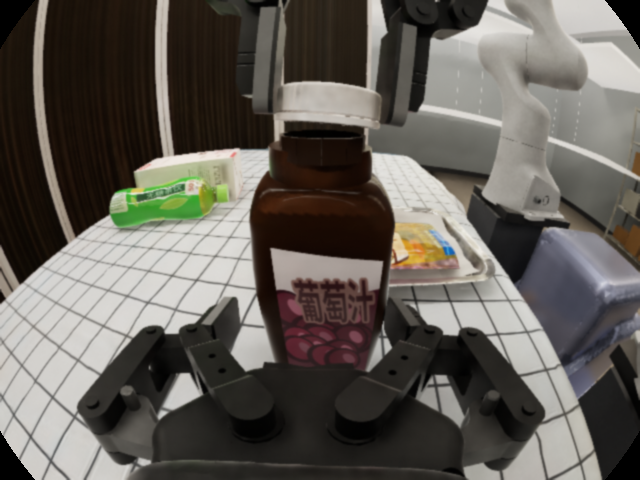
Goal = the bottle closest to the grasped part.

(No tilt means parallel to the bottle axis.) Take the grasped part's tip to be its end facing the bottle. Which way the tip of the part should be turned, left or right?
It should be turned to the right.
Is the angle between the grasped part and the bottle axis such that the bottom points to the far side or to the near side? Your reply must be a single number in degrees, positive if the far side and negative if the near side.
-5
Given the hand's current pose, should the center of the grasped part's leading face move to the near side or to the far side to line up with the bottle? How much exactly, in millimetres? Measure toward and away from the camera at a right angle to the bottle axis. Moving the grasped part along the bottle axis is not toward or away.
Hard to tell from this view: somewhere between 4.0 mm to the near side and 11.0 mm to the far side. I'd look again from closer, or from another side.
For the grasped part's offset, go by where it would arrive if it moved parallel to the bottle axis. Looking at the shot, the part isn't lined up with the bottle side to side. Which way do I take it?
Left
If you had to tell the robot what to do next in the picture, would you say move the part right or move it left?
I'd say move it left.
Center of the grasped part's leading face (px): [327, 123]
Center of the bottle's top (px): [322, 133]
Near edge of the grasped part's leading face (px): [328, 122]
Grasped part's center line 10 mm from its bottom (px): [329, 97]
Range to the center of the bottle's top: 10.1 cm
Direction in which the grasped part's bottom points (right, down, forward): [-0.08, 0.90, 0.43]
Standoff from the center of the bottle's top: 4.1 mm
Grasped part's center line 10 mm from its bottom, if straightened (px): [327, 97]
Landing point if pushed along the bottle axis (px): [326, 134]
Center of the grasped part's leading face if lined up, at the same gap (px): [322, 123]
